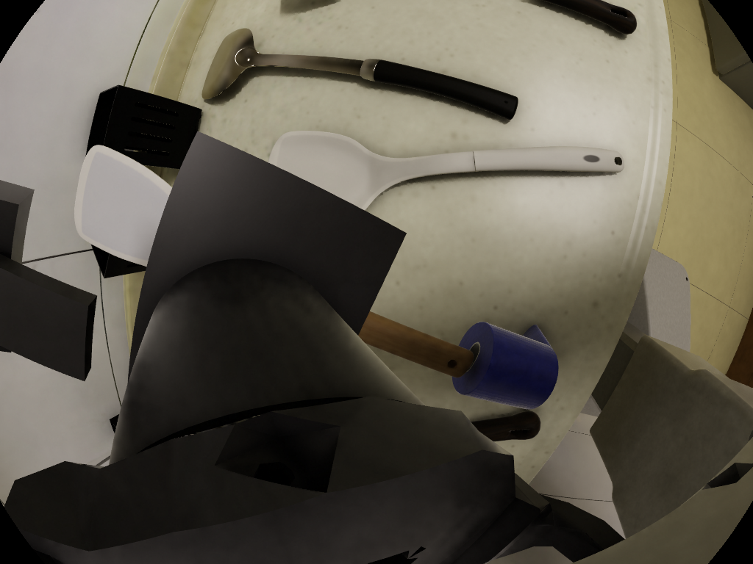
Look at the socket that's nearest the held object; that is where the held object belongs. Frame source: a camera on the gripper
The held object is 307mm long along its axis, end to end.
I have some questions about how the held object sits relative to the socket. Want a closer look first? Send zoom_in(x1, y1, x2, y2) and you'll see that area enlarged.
zoom_in(380, 280, 540, 440)
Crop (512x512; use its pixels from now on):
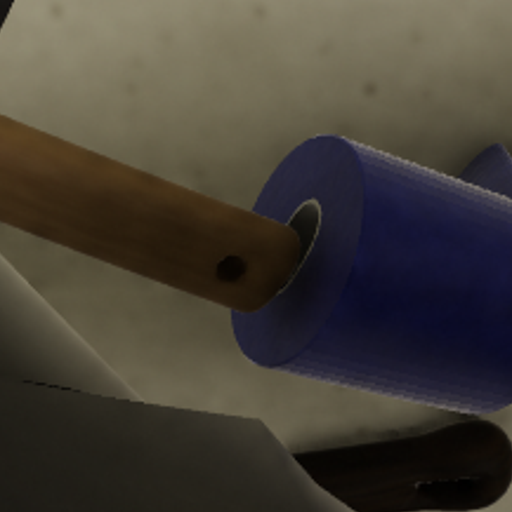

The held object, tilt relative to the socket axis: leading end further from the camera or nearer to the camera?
further

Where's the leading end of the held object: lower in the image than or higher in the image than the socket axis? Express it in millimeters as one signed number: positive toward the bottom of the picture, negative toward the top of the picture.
+6.1

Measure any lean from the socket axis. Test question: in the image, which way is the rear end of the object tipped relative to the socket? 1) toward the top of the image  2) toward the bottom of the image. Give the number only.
1

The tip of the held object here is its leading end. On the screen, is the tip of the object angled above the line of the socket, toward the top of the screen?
No

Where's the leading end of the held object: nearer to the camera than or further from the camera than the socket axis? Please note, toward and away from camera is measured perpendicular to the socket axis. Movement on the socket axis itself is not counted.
nearer

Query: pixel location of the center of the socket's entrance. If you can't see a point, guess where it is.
[291, 248]

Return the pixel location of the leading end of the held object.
[282, 276]

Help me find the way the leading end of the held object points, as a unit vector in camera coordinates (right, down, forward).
[0.90, 0.40, 0.19]

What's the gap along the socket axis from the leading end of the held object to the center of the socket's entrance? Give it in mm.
3.1 mm

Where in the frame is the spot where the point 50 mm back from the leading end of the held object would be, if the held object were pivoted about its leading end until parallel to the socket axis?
[59, 207]

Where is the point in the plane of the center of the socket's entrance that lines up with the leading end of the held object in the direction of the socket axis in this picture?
[294, 279]

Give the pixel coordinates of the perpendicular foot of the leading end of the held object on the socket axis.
[279, 244]

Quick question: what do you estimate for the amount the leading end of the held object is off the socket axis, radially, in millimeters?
8.3 mm
